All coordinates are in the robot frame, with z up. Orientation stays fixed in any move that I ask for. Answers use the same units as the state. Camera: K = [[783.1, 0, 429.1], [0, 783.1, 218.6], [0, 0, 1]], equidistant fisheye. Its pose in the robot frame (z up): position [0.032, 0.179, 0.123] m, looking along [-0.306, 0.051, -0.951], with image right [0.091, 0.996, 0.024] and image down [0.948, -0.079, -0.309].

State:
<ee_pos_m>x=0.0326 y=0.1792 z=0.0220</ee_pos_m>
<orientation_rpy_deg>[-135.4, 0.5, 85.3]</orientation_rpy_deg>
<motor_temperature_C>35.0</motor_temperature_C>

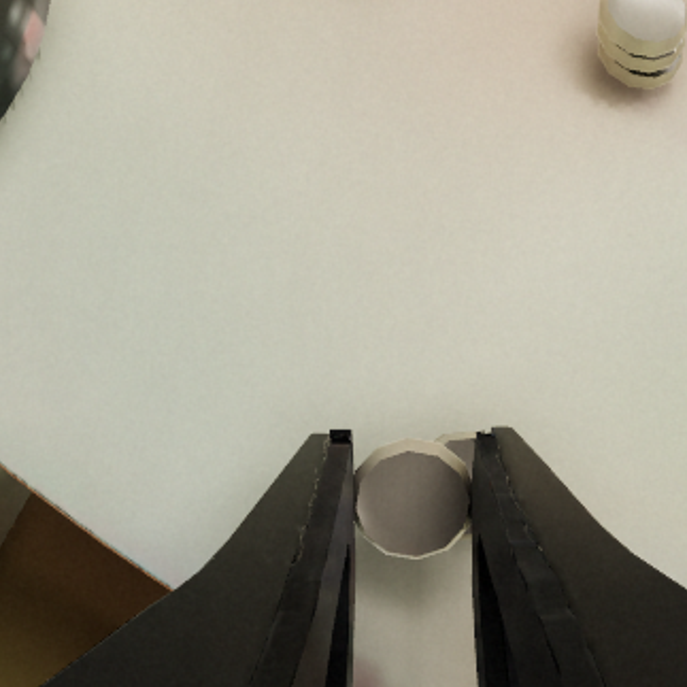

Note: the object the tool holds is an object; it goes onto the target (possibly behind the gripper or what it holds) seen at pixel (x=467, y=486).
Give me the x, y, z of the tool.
x=0.0326 y=0.1792 z=0.0220
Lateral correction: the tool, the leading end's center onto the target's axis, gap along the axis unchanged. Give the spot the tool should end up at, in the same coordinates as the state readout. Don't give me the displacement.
x=0.0326 y=0.1871 z=0.0220
